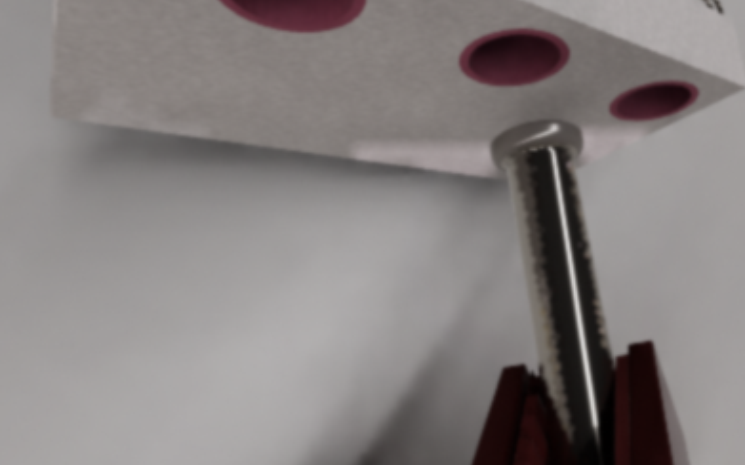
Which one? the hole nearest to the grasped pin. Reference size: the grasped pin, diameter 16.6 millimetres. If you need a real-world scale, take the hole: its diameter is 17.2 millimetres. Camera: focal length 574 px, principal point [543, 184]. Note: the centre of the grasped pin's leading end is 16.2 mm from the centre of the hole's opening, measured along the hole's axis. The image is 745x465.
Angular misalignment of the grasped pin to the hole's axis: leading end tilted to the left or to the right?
Left
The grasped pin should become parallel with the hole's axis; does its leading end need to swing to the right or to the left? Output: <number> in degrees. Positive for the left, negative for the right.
-3
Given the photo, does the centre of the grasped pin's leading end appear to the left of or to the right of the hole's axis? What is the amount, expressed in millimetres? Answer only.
Right, 2 mm
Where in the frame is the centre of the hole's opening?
[514, 60]
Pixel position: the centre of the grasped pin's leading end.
[535, 138]
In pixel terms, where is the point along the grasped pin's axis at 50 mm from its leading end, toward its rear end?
[589, 440]
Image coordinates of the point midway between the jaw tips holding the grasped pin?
[594, 408]
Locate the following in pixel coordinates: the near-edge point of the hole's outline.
[511, 34]
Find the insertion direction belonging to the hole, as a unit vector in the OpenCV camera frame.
[-0.11, -0.95, 0.30]
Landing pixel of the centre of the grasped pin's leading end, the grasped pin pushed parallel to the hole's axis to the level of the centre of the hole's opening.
[526, 58]
